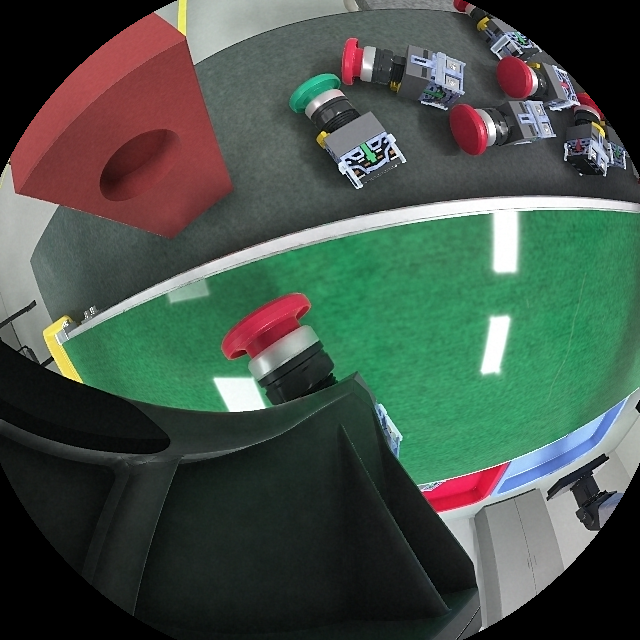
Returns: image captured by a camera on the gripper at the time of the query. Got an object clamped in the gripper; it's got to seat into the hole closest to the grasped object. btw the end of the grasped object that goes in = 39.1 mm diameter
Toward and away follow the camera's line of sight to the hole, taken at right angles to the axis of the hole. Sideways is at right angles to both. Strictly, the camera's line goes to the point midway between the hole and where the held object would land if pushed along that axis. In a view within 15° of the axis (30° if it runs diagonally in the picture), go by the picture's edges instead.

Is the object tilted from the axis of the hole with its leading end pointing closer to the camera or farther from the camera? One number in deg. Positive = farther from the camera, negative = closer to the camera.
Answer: 20

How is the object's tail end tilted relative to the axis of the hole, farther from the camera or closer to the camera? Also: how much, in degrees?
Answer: 20 degrees closer

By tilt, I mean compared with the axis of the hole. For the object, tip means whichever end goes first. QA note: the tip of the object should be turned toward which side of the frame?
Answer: Left

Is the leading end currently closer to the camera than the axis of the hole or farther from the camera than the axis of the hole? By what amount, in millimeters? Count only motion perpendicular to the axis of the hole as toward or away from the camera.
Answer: 2 mm farther

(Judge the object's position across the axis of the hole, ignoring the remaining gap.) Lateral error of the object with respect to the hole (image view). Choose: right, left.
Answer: Right

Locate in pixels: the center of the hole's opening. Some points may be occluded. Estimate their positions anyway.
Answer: [141, 167]

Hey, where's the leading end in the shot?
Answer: [259, 316]

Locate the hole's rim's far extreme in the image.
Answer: [154, 185]

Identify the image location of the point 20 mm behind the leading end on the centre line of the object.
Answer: [287, 359]

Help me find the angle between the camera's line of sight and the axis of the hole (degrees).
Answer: 53

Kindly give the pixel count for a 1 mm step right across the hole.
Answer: 2.4

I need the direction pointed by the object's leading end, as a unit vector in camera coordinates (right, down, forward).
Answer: [-0.56, -0.82, 0.07]

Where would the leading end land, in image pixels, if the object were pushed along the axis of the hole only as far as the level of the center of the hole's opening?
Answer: [149, 164]

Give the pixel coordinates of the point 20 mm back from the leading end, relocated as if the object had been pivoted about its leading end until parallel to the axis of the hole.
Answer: [290, 353]

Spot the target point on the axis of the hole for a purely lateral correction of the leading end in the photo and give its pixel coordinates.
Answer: [253, 322]
